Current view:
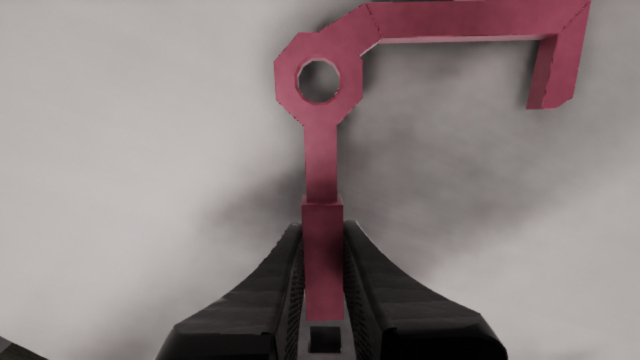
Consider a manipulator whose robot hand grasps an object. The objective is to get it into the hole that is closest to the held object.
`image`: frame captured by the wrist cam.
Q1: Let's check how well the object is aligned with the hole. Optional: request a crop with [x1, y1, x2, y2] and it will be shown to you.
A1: [230, 110, 480, 360]
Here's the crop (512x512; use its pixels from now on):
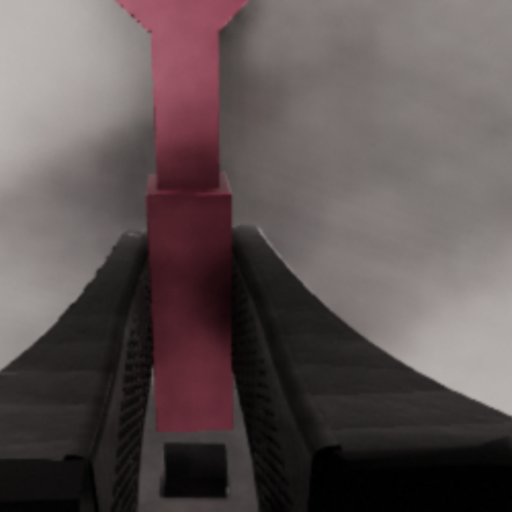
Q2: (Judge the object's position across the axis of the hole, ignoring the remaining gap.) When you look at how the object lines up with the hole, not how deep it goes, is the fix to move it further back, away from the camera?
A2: Yes
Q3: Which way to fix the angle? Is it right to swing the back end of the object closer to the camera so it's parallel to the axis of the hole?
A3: Yes
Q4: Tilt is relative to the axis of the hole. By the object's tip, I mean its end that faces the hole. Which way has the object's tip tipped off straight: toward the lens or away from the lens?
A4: Toward the lens, by 10°.
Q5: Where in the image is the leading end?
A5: (193, 408)
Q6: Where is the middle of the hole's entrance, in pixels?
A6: (194, 469)
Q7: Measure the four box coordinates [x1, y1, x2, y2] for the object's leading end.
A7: [156, 386, 233, 433]
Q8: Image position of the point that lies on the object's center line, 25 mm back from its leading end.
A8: (191, 306)
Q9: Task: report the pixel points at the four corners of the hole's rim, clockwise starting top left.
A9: (163, 442), (226, 443), (228, 498), (158, 497)
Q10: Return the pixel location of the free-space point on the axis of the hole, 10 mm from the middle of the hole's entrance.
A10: (193, 441)
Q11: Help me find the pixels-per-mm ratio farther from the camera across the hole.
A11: 3.7
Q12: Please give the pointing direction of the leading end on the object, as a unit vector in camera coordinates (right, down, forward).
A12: [0.03, 0.97, 0.24]
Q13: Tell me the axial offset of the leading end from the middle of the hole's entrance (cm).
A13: 2.97
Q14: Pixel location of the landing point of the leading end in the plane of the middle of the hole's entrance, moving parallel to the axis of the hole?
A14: (196, 498)
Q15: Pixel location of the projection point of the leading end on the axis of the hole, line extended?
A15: (191, 381)
